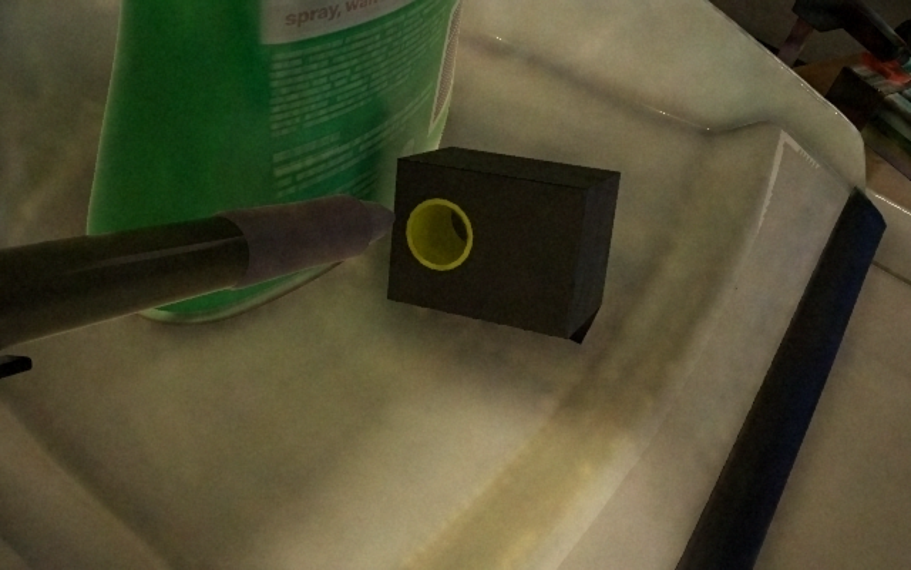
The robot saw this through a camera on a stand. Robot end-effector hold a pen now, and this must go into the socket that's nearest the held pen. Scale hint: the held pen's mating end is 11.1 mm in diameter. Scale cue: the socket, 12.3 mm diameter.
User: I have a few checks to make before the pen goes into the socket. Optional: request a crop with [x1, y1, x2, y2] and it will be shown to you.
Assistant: [290, 30, 600, 340]
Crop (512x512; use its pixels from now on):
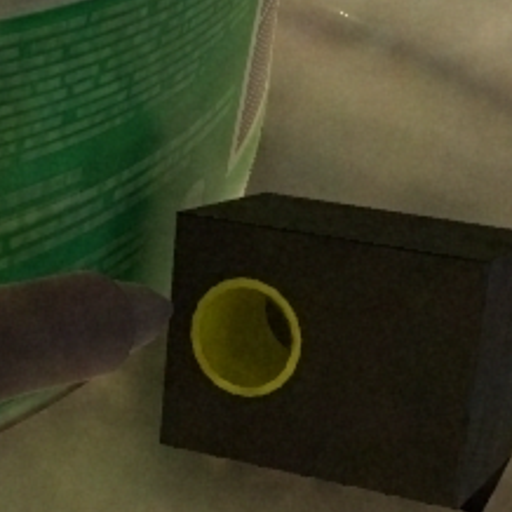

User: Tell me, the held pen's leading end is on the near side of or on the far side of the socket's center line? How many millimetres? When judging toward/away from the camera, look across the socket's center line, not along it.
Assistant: 1 mm to the far side

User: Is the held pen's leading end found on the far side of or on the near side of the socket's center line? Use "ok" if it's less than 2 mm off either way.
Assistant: ok

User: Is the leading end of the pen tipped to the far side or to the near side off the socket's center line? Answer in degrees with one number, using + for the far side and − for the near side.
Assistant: -1

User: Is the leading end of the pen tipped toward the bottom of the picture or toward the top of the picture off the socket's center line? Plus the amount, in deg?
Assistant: 4° down

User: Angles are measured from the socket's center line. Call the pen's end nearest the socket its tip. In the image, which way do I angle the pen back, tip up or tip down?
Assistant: Tip up
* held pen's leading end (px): [163, 308]
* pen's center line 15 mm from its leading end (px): [92, 323]
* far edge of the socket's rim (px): [202, 353]
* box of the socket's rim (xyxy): [198, 286, 292, 388]
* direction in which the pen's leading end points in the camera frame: [0.42, -0.17, 0.89]
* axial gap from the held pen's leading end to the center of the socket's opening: 14 mm
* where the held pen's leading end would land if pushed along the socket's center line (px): [217, 289]
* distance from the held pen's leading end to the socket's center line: 7 mm
